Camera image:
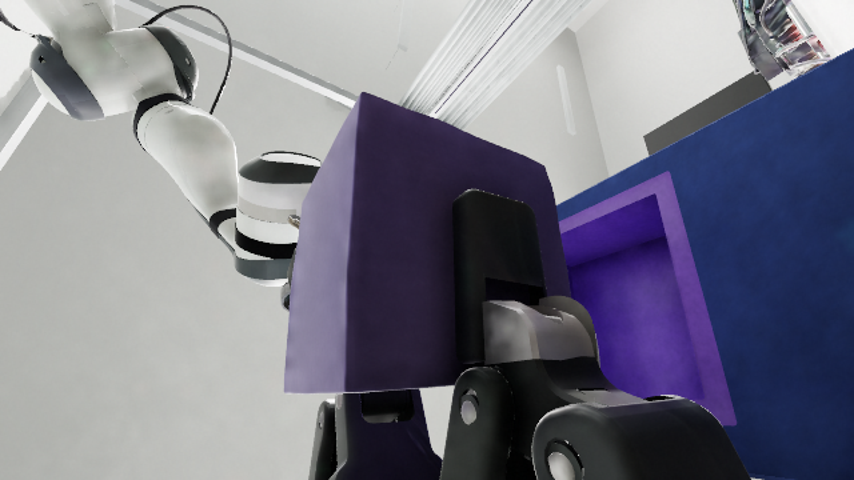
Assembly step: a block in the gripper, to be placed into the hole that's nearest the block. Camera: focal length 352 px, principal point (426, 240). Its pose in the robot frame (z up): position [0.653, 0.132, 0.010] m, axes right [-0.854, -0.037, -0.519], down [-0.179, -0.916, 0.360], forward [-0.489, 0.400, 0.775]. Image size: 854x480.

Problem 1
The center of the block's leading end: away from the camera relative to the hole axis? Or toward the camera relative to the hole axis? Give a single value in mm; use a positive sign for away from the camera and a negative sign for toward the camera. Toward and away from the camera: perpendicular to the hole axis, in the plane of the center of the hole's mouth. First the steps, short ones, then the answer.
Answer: Leading end at (496, 283), hole at (588, 304)
Gap along the axis ≈ 34.6 mm
Pushed straight in, it lands at (564, 302)
Its miss has a component of 23.8 px away from the camera
Scale that way ≈ 2.29 px/mm
Offset = 23.8 / 2.29 = 10.4 mm
Final answer: 10.4

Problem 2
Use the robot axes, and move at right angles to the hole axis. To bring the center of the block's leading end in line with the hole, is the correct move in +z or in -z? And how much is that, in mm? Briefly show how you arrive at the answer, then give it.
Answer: Move down in the image ≈ -1.6 mm, along [0.09, -0.89, 0.44]
Move away from the camera ≈ -10.4 mm, along [-0.04, 0.44, 0.90]
z: -1.6 × 0.44 + -10.4 × 0.9 = -10.1 mm
Final answer: 10.1 mm -z

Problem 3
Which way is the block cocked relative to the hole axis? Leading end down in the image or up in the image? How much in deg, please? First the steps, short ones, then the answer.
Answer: Leading end at (496, 283)
50 mm back along its center line: (357, 266)
If it were straight, that would be at (359, 245)
The difference has a component of 20.1 px down in the image
At about 3.64 px/mm, that's 20.1 / 3.64 = 5.5 mm
Its rear end leans asin(5.5 / 50) = 6° that way, so its leading end points up in the image
Final answer: 6° up

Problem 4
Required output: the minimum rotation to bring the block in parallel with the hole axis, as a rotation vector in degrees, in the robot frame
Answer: [0, 0, 7]

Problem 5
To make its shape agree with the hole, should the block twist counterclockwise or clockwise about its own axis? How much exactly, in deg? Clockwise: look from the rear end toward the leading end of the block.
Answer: 0°

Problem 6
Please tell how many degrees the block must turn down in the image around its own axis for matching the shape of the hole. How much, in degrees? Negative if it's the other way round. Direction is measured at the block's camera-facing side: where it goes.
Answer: 0

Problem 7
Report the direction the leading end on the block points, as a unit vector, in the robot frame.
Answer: [-1.00, 0.02, -0.01]

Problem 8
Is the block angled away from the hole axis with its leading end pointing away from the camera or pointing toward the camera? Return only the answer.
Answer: away

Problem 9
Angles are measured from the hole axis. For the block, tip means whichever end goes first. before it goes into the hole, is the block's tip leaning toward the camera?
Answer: no

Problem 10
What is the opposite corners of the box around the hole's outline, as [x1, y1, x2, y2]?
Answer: [522, 191, 713, 400]

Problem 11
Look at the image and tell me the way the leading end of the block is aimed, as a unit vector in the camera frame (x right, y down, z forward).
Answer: [0.86, 0.15, 0.49]

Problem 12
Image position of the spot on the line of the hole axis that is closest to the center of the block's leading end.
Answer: (518, 284)
